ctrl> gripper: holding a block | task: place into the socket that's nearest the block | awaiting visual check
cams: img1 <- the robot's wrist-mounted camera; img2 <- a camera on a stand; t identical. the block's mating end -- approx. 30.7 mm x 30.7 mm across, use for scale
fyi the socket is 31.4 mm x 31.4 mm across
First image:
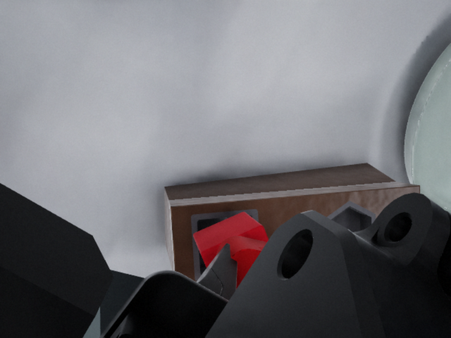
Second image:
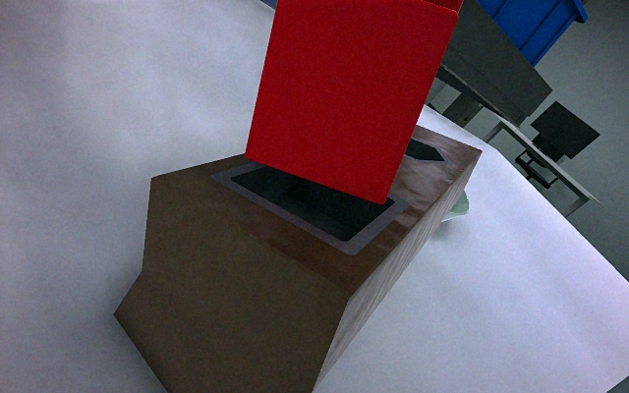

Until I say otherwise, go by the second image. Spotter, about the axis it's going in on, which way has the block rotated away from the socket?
Counterclockwise
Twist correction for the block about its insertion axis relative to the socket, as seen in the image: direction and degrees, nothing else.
clockwise 19°
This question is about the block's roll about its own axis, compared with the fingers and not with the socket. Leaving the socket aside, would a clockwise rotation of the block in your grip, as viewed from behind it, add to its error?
Yes
